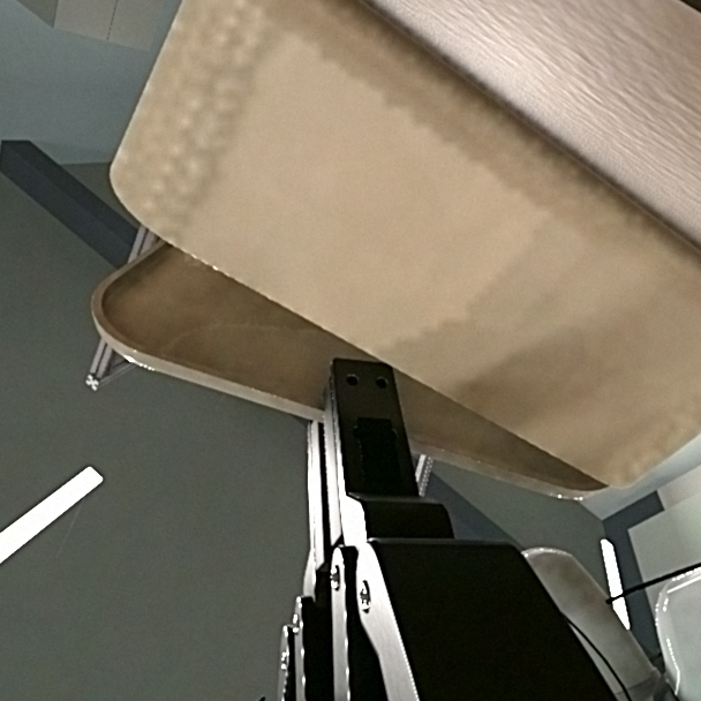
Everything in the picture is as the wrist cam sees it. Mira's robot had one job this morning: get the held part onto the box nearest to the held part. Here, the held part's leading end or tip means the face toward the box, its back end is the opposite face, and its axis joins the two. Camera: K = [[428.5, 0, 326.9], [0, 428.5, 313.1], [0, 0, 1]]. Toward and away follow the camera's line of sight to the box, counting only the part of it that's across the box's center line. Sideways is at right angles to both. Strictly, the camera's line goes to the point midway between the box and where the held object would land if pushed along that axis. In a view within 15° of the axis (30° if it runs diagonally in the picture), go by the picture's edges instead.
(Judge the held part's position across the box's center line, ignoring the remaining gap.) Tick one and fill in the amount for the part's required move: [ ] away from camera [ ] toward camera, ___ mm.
Toward camera, 9.8 mm
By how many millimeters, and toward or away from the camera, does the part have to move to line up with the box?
9.8 mm toward the camera.
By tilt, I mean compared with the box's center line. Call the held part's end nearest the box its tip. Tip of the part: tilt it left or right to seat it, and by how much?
Right by 14.7°
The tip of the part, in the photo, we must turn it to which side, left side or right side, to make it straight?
right
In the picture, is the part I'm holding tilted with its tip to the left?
Yes
